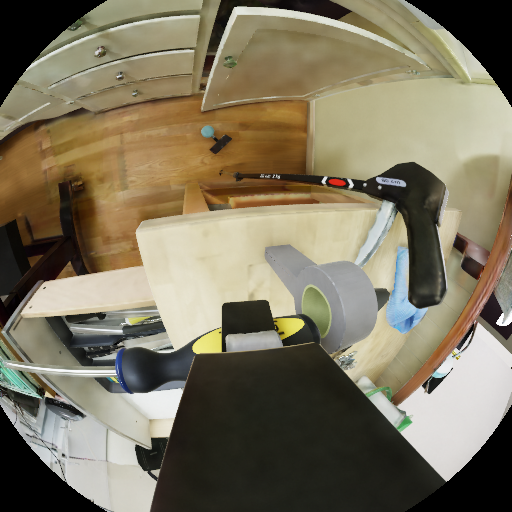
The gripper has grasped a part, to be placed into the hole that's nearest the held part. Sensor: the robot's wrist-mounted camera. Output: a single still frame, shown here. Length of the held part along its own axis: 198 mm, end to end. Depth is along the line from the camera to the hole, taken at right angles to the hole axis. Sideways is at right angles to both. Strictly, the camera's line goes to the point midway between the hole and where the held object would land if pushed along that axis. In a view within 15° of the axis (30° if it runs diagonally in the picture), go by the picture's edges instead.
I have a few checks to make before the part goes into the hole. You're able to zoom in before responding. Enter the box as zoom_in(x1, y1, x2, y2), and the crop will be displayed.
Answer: zoom_in(120, 180, 430, 490)
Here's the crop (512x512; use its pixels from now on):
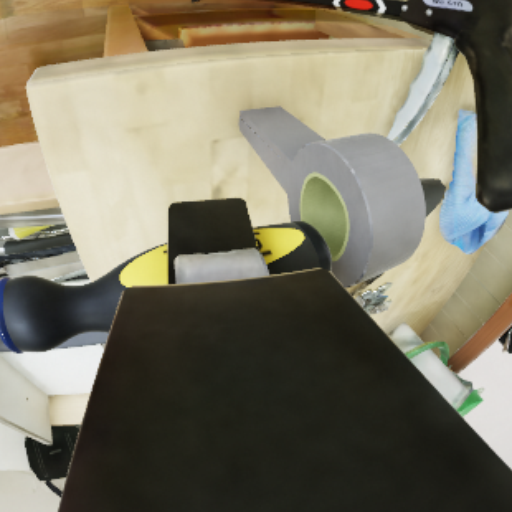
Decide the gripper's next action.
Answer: Move the part 11.3 mm toward the top of the picture and 7.3 mm to the far side. Then push it straight in.
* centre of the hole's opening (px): (321, 217)
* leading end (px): (318, 253)
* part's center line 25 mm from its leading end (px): (246, 275)
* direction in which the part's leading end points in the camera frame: [0.94, -0.13, 0.30]
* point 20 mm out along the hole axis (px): (270, 231)
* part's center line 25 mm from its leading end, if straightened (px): (245, 274)
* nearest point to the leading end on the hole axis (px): (300, 223)
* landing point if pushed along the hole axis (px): (341, 245)
